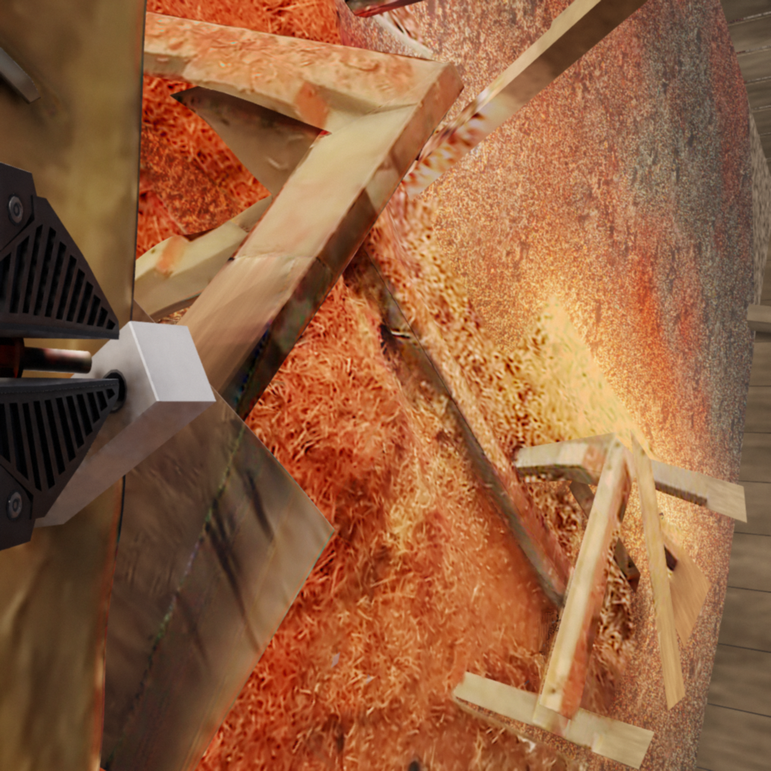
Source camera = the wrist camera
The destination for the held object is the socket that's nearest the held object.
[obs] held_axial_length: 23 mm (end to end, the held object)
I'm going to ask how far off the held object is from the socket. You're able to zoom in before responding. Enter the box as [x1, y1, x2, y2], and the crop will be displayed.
[0, 270, 190, 460]
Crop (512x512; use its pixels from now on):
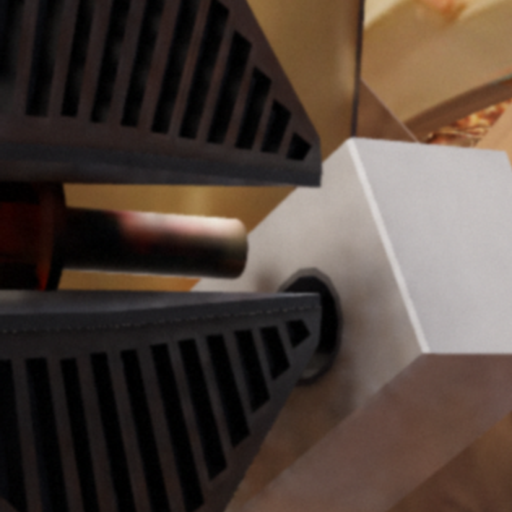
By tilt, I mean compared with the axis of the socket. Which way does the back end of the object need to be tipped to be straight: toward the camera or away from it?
The back end needs to be tipped toward the camera.
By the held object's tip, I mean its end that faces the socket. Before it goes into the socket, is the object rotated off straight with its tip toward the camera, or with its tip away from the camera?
It's rotated with its tip toward the camera.
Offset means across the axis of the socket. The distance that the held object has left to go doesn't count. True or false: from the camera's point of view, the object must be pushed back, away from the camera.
False
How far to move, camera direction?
5 mm toward the camera.
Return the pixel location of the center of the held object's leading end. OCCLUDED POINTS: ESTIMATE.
(240, 250)
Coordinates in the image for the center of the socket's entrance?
(304, 327)
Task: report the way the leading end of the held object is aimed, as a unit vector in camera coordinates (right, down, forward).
[0.78, 0.03, 0.62]
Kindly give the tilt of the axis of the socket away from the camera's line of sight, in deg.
54°
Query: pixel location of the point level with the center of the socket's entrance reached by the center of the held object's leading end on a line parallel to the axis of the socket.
(276, 251)
